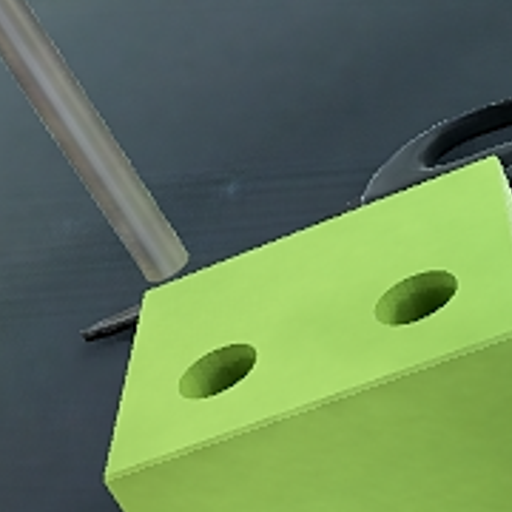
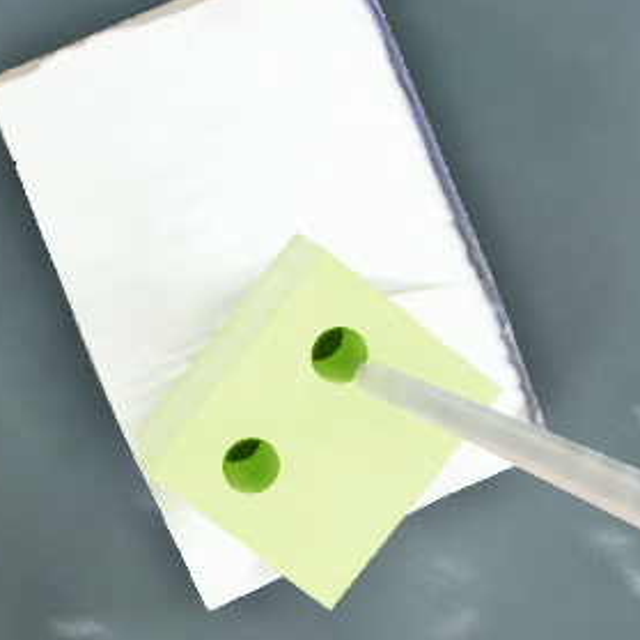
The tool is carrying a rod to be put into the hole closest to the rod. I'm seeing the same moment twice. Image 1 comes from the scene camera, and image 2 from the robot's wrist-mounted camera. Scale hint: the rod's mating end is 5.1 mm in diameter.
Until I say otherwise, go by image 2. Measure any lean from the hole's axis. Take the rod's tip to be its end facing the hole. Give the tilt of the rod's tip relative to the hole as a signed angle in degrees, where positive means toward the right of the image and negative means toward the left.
-2.5°

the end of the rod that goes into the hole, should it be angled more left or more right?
right

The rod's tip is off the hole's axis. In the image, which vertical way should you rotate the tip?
Up

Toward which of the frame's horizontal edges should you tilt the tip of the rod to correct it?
Toward the top edge

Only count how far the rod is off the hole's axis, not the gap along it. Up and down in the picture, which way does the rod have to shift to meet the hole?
Up

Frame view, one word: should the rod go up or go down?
up

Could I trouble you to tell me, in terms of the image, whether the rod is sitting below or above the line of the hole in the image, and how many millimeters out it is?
Below, 2.2 mm

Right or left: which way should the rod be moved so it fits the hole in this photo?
left

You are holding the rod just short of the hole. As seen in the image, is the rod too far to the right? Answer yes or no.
Yes

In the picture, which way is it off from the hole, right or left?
right
